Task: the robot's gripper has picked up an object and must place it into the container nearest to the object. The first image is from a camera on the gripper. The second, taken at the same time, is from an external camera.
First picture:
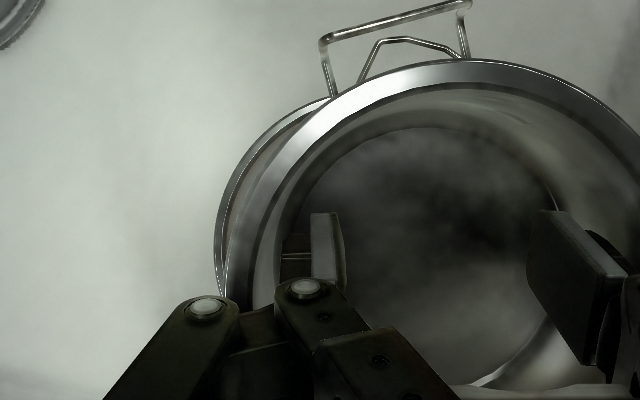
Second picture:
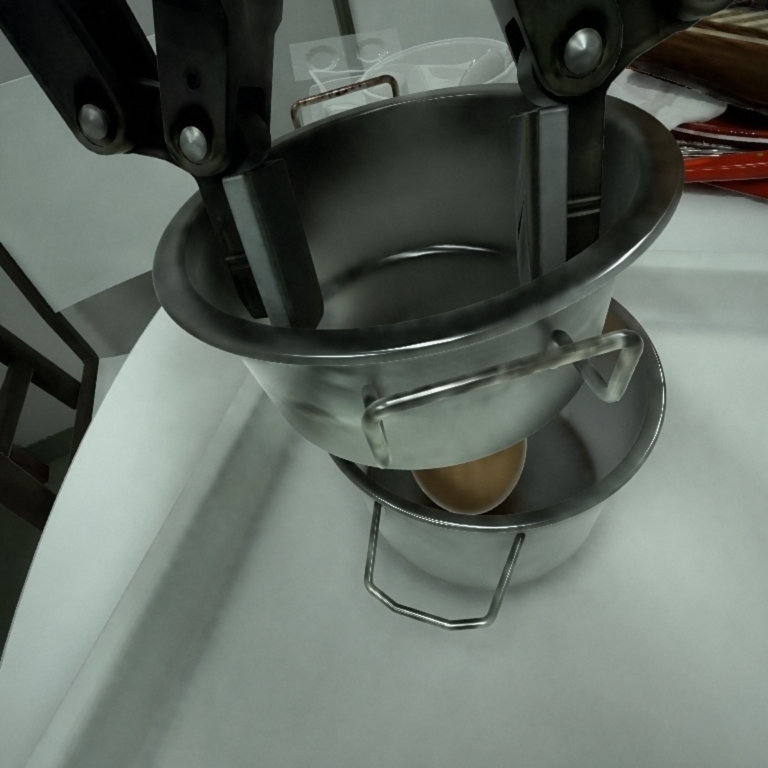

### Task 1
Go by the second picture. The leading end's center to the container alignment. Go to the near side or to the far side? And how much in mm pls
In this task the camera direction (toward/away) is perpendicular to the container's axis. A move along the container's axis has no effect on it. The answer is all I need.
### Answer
2 mm to the near side
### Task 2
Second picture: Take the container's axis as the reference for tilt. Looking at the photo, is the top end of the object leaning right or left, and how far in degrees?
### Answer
Left, 3°
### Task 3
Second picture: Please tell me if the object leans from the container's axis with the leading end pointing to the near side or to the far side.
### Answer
near side
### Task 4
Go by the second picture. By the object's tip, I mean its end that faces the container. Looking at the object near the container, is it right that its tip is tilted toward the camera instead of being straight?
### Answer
Yes
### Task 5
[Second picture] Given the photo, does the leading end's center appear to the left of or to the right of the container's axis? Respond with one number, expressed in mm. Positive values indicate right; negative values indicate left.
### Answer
-14
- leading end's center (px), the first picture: [422, 260]
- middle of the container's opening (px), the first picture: [373, 250]
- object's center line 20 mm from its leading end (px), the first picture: [437, 275]
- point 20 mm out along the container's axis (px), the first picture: [377, 259]
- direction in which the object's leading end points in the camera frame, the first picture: [-0.02, -0.09, 1.00]
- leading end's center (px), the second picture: [424, 339]
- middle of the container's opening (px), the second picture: [475, 363]
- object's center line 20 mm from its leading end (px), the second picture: [412, 279]
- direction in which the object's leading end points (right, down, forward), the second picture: [0.21, 0.66, 0.73]
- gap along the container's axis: 10 mm
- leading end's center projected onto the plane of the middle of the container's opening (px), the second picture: [427, 363]
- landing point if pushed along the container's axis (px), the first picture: [418, 256]
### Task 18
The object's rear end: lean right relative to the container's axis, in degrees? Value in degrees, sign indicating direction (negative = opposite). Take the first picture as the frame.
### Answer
3
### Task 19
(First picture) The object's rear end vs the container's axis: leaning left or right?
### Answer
right
